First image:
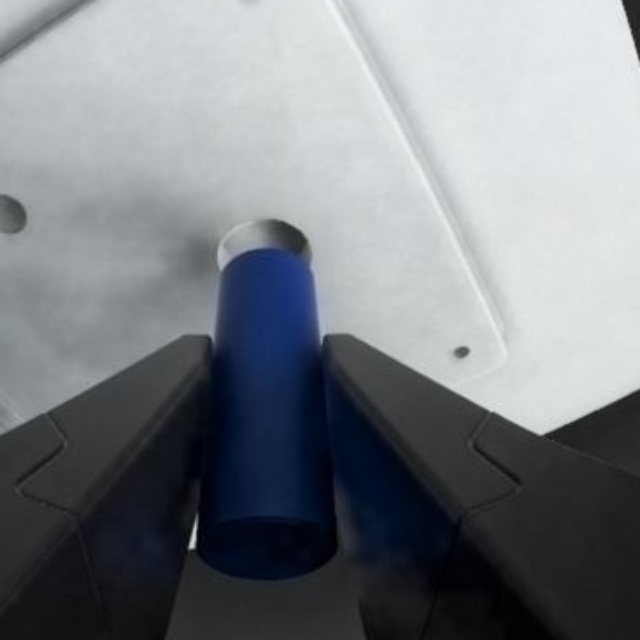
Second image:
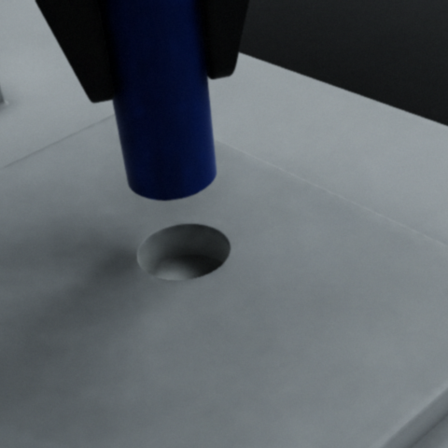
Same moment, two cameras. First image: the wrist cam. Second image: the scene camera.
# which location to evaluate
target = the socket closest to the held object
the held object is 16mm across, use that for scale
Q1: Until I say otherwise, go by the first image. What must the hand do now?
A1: Move the held object 4.3 mm to the far side. Then guide it straight in.
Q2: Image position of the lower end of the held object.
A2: [266, 285]
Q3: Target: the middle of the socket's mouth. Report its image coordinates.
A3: [264, 257]
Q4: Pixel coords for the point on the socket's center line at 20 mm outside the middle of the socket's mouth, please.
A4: [265, 332]
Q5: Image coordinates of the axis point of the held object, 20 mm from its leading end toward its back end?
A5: [267, 373]
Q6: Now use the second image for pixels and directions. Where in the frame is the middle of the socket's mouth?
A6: [183, 250]
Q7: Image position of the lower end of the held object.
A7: [172, 177]
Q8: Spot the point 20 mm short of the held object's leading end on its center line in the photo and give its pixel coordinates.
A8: [157, 69]
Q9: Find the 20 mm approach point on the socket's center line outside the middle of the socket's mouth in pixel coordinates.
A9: [170, 154]
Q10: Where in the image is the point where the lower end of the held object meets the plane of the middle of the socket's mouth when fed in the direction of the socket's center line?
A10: [180, 237]
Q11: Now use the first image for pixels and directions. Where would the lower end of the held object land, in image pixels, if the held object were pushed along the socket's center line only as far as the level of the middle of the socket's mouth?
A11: [265, 239]
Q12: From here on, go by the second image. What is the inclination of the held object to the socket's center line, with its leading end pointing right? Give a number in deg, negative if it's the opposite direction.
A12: 0
